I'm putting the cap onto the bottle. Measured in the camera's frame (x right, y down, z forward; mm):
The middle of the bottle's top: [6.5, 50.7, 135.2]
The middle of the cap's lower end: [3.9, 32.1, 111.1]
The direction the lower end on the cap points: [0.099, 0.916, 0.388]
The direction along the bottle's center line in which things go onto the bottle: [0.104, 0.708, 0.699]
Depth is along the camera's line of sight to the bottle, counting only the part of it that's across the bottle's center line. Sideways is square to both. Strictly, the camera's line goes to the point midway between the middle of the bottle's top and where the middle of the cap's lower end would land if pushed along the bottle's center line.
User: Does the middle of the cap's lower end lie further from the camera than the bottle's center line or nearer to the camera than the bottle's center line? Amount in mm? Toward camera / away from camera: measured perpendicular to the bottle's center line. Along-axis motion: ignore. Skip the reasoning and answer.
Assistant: 4.1 mm nearer
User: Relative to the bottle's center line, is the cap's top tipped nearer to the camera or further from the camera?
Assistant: further
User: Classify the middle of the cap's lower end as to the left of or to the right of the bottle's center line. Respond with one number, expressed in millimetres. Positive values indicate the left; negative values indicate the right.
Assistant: -0.1
